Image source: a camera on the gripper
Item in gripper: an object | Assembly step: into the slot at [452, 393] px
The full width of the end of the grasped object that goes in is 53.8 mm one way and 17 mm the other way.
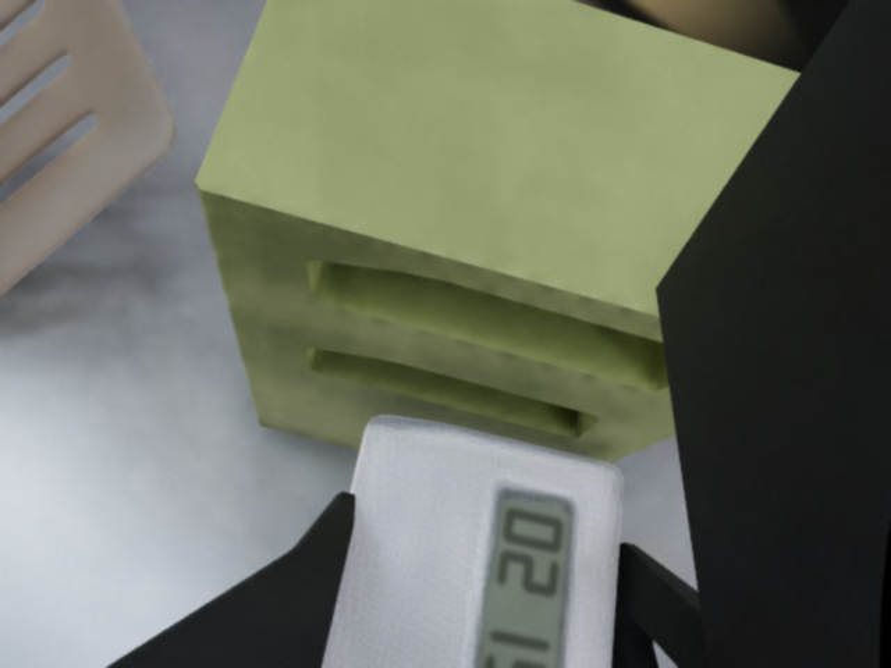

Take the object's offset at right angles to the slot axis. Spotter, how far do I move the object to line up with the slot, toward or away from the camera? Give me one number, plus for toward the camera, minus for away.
+18.3 mm
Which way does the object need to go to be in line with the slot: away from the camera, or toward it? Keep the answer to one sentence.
It needs to go toward the camera.
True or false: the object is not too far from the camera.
False
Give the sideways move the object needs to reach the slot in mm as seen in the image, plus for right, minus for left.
-10.2 mm
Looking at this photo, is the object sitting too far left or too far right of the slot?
It's sitting too far right.
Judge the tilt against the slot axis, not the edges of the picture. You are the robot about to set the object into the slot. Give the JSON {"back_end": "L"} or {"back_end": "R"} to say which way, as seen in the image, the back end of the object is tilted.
{"back_end": "R"}
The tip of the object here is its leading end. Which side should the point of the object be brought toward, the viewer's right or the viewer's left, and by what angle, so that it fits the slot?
The viewer's right, 2°
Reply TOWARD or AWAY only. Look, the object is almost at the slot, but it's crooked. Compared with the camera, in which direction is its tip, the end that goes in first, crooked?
AWAY
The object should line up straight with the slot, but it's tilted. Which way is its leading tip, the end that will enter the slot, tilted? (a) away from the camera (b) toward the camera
a
